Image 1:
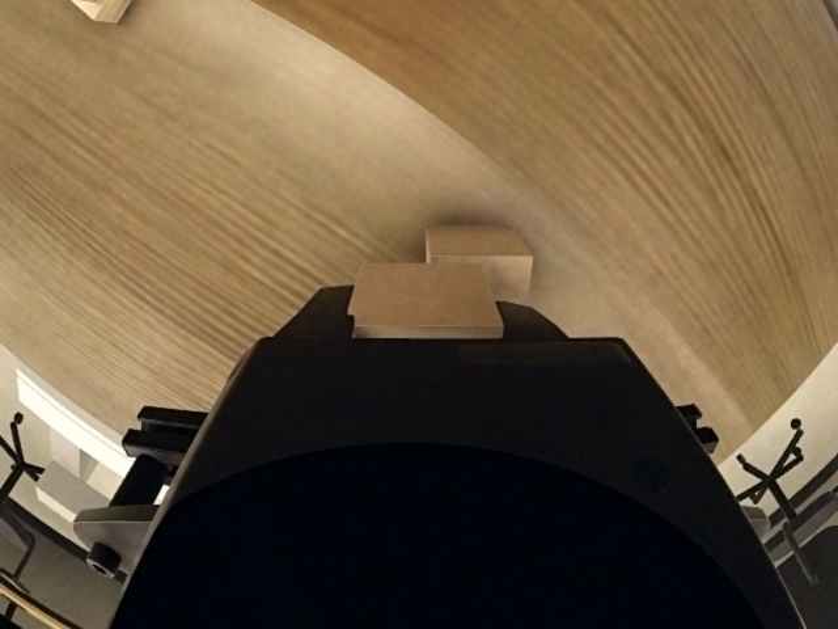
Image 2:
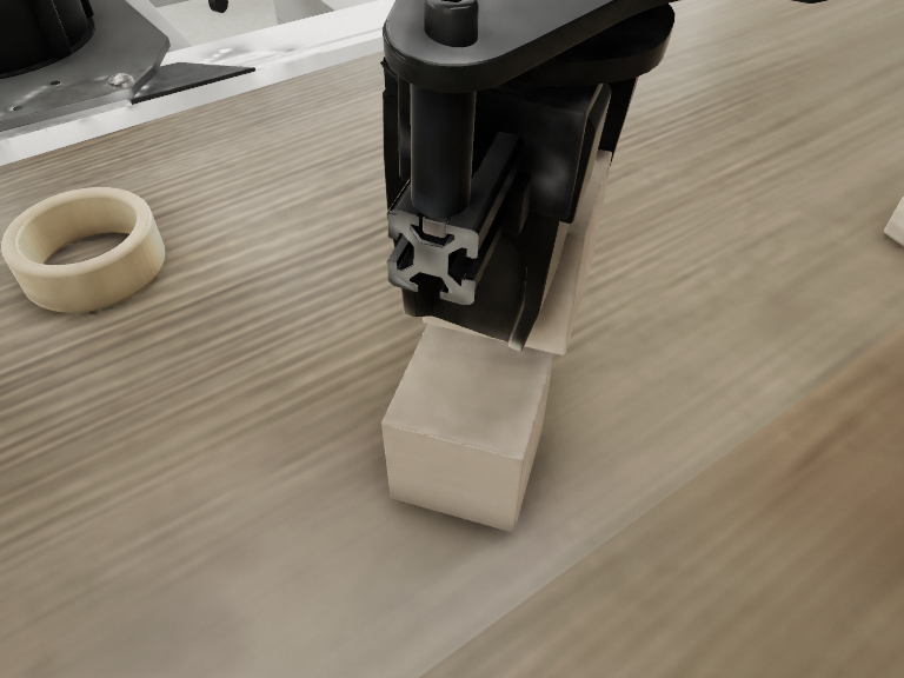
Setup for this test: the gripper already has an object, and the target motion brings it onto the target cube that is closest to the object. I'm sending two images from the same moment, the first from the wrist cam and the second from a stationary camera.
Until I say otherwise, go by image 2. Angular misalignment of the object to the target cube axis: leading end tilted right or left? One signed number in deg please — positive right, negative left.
0
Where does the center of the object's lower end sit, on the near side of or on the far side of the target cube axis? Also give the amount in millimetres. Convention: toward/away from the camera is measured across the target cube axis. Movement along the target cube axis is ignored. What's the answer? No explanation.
far side, 15.9 mm
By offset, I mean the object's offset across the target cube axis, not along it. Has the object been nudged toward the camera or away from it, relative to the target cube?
Away from it
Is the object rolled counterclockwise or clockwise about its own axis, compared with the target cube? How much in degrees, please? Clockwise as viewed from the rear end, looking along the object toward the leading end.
clockwise, 1 degree
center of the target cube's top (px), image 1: (480,302)
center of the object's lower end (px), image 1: (420,314)
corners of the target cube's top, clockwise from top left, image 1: (429,256), (534,255), (522,343), (429,346)
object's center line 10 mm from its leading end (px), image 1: (421,336)
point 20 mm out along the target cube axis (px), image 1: (492,342)
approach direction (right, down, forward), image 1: [-0.02, -0.50, 0.87]
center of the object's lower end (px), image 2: (510,292)
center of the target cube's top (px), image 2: (471,385)
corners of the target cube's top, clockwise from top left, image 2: (427,322), (555,350), (524,460), (379,422)
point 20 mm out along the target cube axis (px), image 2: (473,315)
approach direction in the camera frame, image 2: [0.00, 0.68, 0.73]
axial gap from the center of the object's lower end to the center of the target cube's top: 11.5 mm
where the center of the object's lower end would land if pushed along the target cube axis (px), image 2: (507,330)
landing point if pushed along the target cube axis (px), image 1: (419,293)
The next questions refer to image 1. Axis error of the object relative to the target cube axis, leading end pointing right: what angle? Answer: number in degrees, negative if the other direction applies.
0
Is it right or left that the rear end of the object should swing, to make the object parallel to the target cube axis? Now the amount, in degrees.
0 degrees
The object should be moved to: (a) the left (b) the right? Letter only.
b
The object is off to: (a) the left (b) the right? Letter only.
a
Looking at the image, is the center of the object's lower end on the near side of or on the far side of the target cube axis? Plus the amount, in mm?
near side, 6.4 mm
